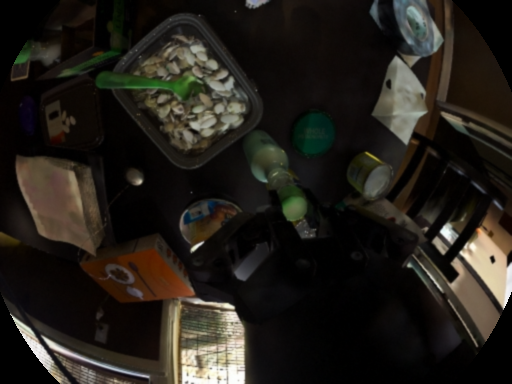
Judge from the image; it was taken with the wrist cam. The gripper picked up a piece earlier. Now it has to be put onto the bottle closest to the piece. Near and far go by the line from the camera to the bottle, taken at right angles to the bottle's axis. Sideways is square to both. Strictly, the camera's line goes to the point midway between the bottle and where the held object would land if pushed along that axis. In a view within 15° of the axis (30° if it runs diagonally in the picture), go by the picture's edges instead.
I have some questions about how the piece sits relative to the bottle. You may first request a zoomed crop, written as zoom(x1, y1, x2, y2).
zoom(220, 130, 320, 230)
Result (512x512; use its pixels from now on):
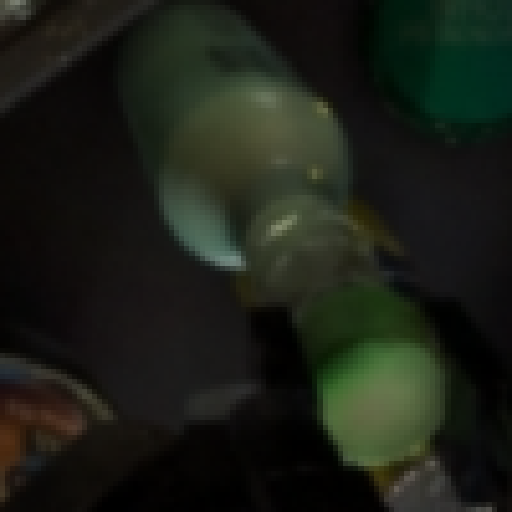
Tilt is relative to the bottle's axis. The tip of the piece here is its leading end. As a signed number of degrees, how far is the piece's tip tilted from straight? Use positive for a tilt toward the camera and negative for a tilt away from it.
-9°
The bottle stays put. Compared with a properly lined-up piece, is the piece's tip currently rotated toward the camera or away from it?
The tip is rotated 9° away from the camera.
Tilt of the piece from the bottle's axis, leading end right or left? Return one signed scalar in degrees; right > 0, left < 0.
3
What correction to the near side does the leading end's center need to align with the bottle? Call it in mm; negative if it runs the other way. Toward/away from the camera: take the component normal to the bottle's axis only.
0.2
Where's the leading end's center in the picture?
(356, 350)
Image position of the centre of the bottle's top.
(343, 323)
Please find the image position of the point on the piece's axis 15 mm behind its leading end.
(374, 393)
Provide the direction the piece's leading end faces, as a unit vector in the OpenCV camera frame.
[-0.04, -0.43, 0.90]
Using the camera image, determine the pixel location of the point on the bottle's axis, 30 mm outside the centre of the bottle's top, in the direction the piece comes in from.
(401, 422)
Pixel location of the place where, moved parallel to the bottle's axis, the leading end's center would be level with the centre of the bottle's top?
(341, 325)
